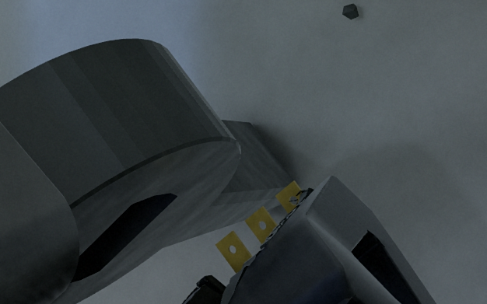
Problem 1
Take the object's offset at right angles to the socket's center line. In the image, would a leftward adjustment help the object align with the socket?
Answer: Yes

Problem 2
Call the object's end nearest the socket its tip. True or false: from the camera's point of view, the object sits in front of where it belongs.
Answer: True

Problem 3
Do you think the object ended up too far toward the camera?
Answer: Yes

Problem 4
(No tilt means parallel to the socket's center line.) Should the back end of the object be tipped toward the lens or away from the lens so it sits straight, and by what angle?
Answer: Toward the lens, 5°
